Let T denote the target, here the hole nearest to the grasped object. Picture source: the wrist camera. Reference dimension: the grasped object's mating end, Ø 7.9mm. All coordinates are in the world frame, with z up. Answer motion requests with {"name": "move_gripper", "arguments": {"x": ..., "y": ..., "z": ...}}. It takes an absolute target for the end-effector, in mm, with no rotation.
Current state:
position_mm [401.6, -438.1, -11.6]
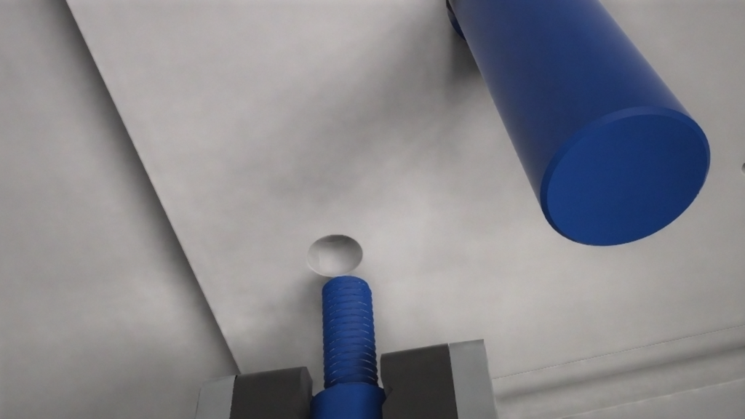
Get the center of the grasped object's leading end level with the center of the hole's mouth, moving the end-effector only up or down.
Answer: {"name": "move_gripper", "arguments": {"x": 401.6, "y": -438.1, "z": -16.2}}
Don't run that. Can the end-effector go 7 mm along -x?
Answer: {"name": "move_gripper", "arguments": {"x": 394.6, "y": -438.1, "z": -11.6}}
